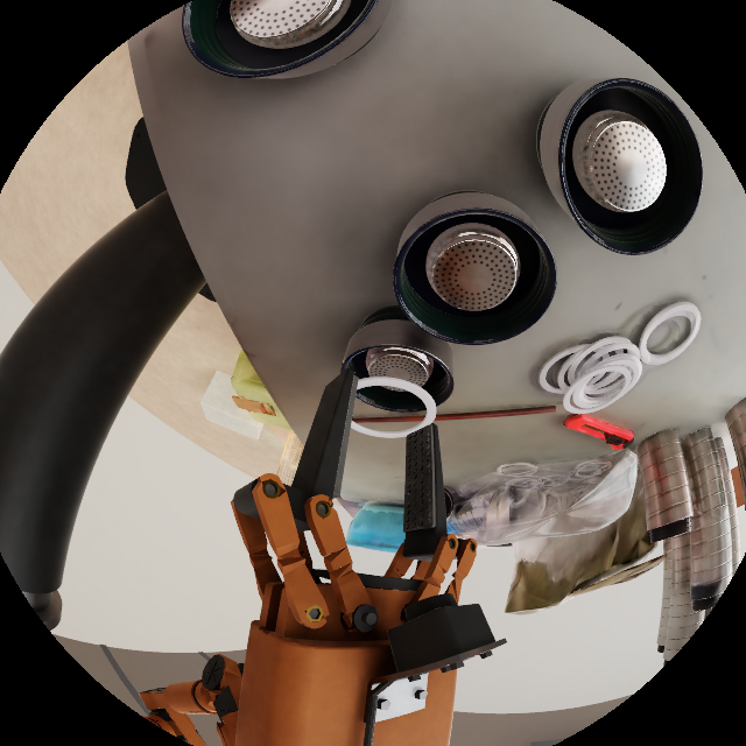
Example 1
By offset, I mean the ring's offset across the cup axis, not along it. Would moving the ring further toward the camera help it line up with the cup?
Yes
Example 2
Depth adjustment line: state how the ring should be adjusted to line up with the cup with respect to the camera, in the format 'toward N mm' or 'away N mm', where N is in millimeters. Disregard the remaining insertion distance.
toward 4.2 mm
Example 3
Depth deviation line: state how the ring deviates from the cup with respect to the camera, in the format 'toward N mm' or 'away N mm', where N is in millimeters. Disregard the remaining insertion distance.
away 4.2 mm
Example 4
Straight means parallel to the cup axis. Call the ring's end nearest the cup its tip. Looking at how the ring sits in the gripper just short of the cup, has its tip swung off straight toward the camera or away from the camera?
Its tip has swung 6° away from the camera.
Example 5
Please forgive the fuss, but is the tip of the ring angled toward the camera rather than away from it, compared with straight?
No
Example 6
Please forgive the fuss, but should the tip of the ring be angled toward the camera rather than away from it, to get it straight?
Yes
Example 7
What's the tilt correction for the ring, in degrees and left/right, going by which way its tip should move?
4° right
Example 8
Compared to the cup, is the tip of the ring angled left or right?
Left.
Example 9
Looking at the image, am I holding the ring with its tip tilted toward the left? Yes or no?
Yes
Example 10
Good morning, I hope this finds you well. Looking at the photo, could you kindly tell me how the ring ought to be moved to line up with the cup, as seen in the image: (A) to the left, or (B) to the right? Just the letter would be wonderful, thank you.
B
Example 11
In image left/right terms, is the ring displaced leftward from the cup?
Yes
